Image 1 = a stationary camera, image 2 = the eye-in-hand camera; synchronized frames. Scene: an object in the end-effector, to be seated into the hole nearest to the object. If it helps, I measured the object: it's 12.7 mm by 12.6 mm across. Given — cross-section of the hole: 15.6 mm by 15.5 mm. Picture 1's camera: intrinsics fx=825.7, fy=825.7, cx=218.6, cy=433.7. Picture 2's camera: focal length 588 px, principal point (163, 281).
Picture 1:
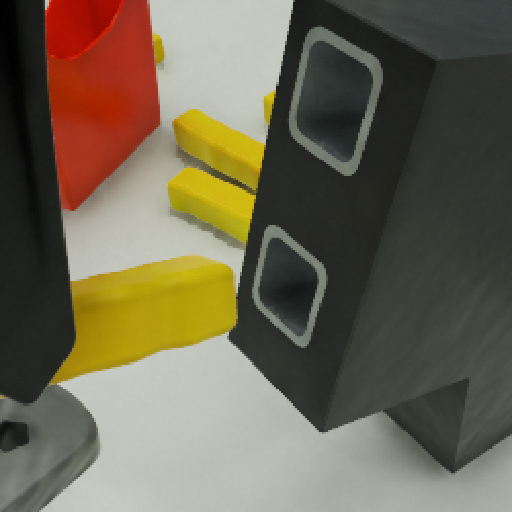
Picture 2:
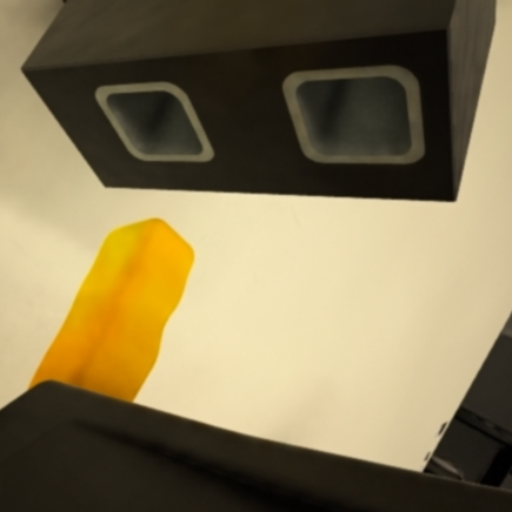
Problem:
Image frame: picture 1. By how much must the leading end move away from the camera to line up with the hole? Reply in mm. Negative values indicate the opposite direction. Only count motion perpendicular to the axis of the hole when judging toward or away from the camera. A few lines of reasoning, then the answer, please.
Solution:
Picture 1: leading end at (222, 290), hole at (286, 286)
Picture 2: leading end at (159, 234), hole at (154, 125)
Let g be the gap along the axis, d the offset away from picture 1's camera, and s the offset downward in picture 1
s ≈ -2.1 mm
In picture 1 it looks 10.7 mm out along the axis: 0.8 g + 0.6 d = 10.7
In picture 2 it looks 9.1 mm across the axis (right is positive): -1.0 d - 0.1 s = 9.1
Solving: g = 20.0 mm, d = -8.9 mm
Answer: 8.9
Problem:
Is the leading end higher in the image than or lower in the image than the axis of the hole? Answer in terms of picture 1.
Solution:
Higher
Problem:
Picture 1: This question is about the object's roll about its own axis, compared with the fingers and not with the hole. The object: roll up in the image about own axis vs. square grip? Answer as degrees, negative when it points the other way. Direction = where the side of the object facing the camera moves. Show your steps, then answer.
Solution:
Across its leading end, its midline runs from (220, 257) to (224, 322)
Square in the fingers, that would run from (223, 259) to (221, 320)
So it's rolled about 8° up in the image
Answer: 8
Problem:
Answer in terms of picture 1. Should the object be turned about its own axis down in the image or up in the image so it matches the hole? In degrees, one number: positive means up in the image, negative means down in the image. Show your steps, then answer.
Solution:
Across its leading end, its midline runs from (220, 257) to (224, 322)
Matched to the hole, that would run from (227, 262) to (218, 317)
So it's rolled about 21° up in the image
Answer: -21
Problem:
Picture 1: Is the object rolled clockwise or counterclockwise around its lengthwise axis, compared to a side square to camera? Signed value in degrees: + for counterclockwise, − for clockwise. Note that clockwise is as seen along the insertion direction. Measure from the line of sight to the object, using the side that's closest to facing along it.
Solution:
-19
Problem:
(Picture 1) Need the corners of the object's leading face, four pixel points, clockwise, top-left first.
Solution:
(203, 252), (239, 263), (242, 329), (207, 315)
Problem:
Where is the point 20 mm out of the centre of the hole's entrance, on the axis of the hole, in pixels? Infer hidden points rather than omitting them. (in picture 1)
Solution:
(200, 309)
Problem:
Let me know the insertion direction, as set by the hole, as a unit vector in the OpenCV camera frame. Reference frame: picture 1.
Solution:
[0.82, -0.29, 0.49]
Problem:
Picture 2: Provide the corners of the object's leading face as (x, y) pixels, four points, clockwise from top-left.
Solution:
(117, 221), (159, 209), (202, 248), (158, 256)
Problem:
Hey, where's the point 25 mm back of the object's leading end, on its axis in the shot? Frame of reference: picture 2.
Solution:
(96, 366)
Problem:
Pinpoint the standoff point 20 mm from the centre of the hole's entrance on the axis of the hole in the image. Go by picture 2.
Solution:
(109, 211)
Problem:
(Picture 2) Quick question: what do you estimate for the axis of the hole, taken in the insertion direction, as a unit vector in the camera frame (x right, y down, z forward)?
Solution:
[0.37, -0.84, 0.40]
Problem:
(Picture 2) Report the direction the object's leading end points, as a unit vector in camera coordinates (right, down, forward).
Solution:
[0.38, -0.83, 0.41]
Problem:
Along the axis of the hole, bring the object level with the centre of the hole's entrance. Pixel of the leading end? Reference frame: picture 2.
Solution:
(200, 145)
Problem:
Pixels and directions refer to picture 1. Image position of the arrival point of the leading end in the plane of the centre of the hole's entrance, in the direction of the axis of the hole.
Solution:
(312, 267)
